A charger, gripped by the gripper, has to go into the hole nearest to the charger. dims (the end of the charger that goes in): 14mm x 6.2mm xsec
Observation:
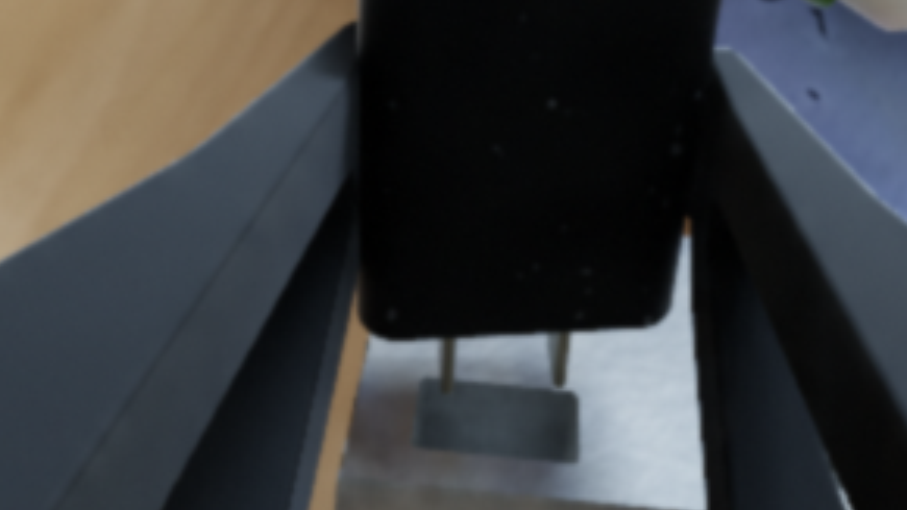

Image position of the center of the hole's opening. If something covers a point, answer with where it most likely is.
x=497, y=418
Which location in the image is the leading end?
x=500, y=370
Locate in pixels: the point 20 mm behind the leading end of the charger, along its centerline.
x=511, y=235
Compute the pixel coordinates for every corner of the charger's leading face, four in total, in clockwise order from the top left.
x=437, y=352, x=557, y=345, x=565, y=390, x=440, y=397
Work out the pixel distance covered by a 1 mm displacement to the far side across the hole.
6.9
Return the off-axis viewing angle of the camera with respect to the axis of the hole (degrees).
47°
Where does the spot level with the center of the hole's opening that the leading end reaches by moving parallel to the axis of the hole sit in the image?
x=498, y=386
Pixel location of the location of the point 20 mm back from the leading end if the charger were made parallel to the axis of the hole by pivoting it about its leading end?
x=518, y=220
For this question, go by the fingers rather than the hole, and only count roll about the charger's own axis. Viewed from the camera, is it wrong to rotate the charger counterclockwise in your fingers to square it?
Yes
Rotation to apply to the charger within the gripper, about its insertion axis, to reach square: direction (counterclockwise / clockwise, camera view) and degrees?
clockwise, 10°
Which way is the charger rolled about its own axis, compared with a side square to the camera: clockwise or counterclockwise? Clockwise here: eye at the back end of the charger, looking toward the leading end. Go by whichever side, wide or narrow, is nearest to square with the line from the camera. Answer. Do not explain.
Counterclockwise
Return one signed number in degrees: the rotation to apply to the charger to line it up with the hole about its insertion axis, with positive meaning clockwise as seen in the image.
9
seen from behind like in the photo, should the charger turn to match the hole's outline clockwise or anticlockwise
clockwise
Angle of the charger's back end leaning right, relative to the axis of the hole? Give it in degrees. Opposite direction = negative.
-1
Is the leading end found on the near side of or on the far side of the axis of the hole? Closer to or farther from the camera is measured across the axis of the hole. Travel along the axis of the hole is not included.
Far side
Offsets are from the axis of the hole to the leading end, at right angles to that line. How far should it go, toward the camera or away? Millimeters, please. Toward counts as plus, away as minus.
+5 mm
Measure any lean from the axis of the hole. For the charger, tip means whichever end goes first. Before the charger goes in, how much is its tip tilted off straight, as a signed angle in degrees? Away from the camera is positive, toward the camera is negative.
+7°
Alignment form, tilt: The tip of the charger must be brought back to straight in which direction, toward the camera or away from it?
The tip must be brought back 7° toward the camera.
